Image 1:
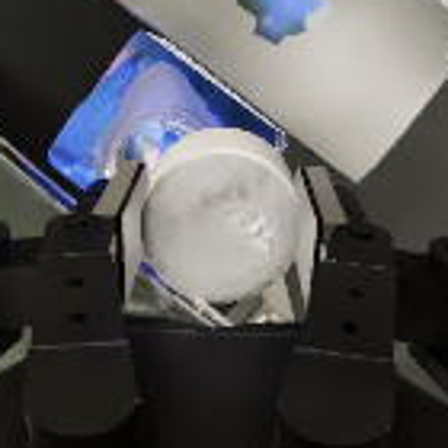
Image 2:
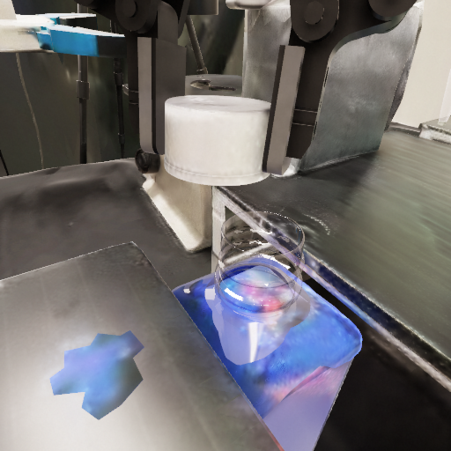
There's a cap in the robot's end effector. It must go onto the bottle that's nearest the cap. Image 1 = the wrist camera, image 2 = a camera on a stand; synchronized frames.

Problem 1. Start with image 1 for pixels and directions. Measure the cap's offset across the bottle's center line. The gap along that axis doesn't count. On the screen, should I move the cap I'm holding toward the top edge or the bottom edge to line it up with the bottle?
top
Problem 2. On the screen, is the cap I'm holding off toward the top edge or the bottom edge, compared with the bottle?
bottom
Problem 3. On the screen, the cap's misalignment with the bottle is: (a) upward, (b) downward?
(b) downward
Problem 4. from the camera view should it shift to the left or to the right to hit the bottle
to the left
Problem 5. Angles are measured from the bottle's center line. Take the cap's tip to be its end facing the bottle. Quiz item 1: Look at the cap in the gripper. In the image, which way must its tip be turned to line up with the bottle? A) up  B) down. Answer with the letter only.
B
